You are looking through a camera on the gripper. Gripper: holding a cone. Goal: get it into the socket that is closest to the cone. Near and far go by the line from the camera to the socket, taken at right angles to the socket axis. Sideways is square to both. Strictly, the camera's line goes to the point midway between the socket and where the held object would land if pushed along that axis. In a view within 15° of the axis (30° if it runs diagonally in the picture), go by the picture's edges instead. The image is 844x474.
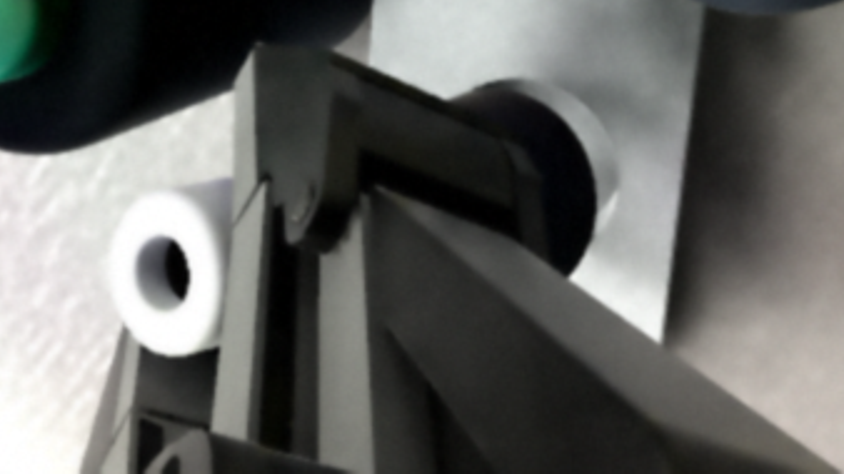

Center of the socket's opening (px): (520, 172)
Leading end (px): (500, 193)
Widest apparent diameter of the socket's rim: 196 px
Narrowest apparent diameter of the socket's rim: 180 px
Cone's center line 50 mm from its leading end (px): (357, 227)
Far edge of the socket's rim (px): (474, 248)
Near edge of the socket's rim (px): (568, 93)
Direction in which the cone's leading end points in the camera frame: [0.52, 0.05, 0.86]
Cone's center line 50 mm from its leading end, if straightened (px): (435, 299)
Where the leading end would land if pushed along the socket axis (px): (521, 159)
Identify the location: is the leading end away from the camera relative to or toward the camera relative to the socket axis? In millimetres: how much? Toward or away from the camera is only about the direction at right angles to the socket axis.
Toward, 2.9 mm
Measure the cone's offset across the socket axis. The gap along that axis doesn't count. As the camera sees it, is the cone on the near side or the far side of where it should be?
the near side
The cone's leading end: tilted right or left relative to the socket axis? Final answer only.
Right
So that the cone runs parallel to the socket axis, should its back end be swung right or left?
Right
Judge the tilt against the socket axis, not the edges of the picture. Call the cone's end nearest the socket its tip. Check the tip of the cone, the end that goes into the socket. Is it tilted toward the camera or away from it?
Away from it
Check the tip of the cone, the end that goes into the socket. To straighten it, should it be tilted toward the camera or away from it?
Toward the camera
